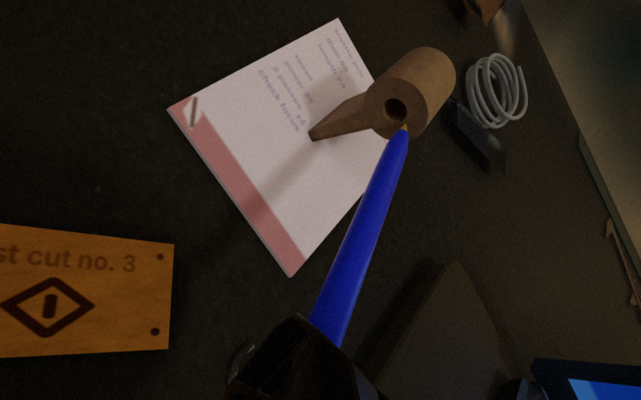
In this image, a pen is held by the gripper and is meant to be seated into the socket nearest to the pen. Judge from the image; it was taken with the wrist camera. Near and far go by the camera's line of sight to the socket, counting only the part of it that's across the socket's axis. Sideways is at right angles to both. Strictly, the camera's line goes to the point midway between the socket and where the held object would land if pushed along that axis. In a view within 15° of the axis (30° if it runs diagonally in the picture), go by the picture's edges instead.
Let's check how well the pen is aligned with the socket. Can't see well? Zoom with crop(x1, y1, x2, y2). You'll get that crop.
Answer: crop(350, 70, 450, 170)
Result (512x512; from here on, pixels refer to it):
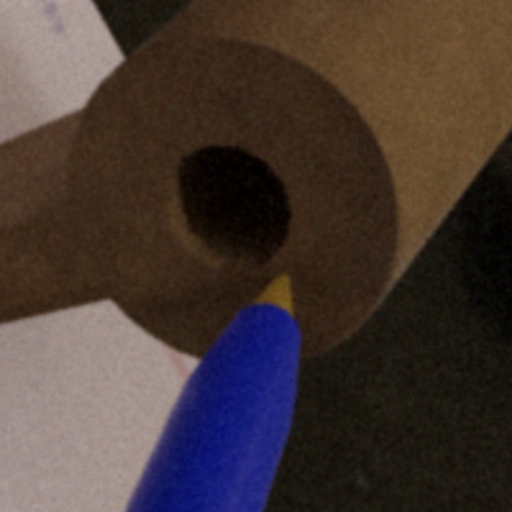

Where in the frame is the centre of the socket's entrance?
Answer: (226, 209)

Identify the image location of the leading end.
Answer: (283, 279)

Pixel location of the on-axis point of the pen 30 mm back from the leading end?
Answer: (215, 452)

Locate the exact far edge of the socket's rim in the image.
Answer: (188, 253)

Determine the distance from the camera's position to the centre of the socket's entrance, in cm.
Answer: 19.0 cm

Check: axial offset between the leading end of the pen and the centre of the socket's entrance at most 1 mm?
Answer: yes

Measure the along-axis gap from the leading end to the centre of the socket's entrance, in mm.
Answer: 0.5 mm

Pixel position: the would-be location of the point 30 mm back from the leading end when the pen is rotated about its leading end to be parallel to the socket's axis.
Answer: (141, 449)

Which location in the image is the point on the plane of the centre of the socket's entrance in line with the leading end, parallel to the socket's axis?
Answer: (285, 277)

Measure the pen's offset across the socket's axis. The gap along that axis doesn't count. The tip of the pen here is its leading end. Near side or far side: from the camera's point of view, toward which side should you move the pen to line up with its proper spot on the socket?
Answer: Near side

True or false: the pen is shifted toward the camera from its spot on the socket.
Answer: False

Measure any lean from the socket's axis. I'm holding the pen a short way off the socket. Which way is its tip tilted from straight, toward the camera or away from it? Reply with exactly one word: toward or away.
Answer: away

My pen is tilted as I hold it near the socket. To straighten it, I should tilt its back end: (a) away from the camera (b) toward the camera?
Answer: a

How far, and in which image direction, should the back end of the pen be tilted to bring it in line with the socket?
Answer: 8° to the left

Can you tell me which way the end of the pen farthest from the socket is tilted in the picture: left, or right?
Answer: Right

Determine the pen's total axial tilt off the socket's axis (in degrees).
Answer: 11°
